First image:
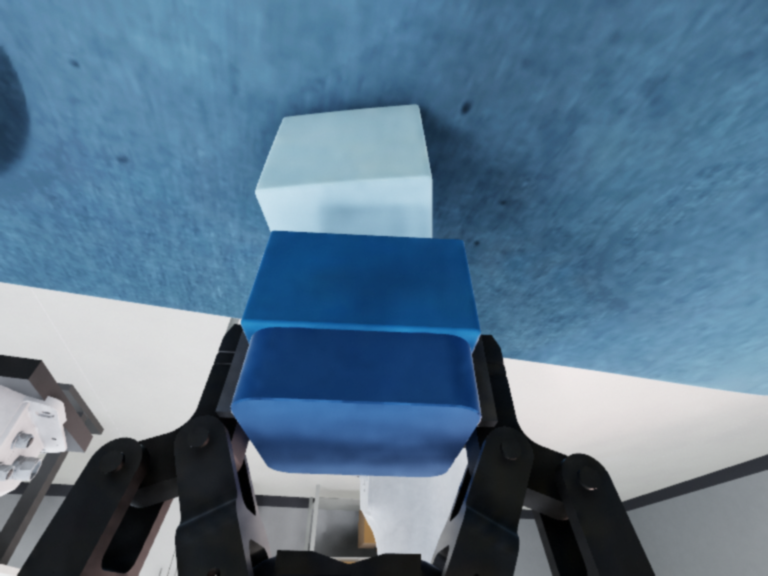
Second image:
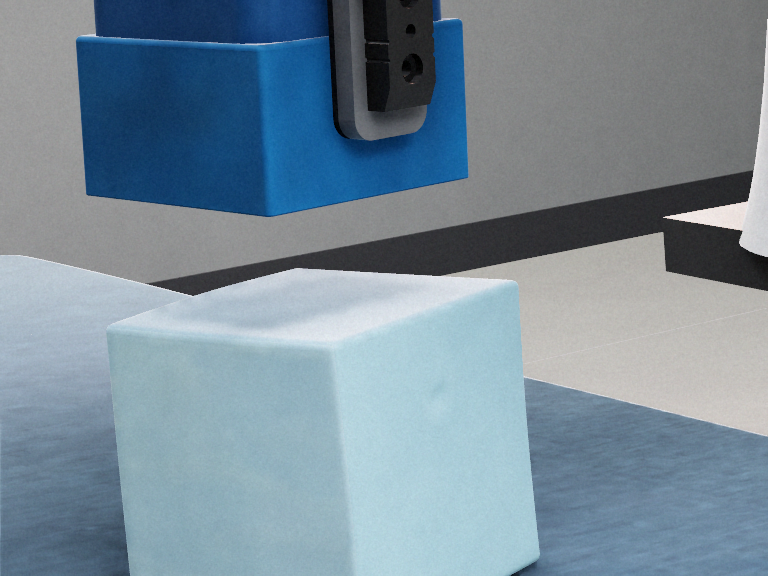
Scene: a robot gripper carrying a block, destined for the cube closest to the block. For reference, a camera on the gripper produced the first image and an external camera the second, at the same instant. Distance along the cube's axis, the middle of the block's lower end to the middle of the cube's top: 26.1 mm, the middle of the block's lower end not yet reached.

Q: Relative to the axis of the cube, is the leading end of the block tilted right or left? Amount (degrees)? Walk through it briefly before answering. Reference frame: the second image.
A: Leading end at (277, 186)
30 mm back along its center line: (270, 54)
If it were straight, that would be at (265, 54)
The difference has a component of 5.1 px right
At about 4.46 px/mm, that's 5.1 / 4.46 = 1.1 mm
Its rear end leans asin(1.1 / 30) = 2° that way, so its leading end points left
So: 2° left
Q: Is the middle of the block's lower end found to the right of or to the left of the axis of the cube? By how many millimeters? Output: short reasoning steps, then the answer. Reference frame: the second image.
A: Leading end at (277, 186), cube at (311, 298)
Gap along the axis ≈ 26.1 mm
Pushed straight on, it lands at (287, 299)
Its miss has a component of 23.3 px left
Scale that way ≈ 4.39 px/mm
Offset = 23.3 / 4.39 = 5.3 mm
So: 5.3 mm left
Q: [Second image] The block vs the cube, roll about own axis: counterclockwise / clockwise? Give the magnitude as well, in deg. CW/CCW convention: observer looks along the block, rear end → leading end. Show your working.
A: Across its leading end, its midline runs from (172, 206) to (374, 168)
Matched to the cube, that would run from (186, 207) to (361, 167)
So it's rolled about 8° clockwise
So: 8° clockwise
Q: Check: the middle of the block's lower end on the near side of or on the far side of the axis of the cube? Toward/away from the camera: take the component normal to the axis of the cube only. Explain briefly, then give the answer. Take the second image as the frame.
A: The second image: leading end at (277, 186), cube at (311, 298)
The first image: leading end at (366, 296), cube at (356, 255)
Let g be the gap along the axis, d the offset away from the second image's camera, and s the offset to the right in the second image
s ≈ -5.3 mm
In the second image it looks 25.9 mm out along the axis: 0.98 g + 0.19 d = 25.9
In the first image it looks 4.8 mm across the axis (right is positive): 0.77 d - 0.64 s = 4.8
Solving: g = 26.1 mm, d = 1.8 mm
So: Far side
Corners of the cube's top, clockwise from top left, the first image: (255, 194), (433, 179), (431, 301), (301, 309)
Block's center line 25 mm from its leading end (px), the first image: (363, 353)
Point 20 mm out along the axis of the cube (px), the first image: (354, 289)
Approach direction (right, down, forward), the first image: [-0.01, -0.74, 0.68]
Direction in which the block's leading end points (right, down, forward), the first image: [0.02, -0.75, 0.66]
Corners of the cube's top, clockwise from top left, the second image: (102, 321), (293, 264), (515, 275), (331, 338)
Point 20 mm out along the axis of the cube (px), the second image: (303, 212)
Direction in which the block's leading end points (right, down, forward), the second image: [0.05, 0.98, 0.19]
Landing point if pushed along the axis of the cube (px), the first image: (367, 251)
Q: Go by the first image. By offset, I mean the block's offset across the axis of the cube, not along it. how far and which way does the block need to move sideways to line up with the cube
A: 4.9 mm left
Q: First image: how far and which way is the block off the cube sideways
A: 4.9 mm right
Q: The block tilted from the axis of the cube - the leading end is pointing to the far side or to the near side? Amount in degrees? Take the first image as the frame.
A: 1° to the near side
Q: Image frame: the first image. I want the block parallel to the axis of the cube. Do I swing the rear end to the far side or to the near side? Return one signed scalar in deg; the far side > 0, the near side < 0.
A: -1
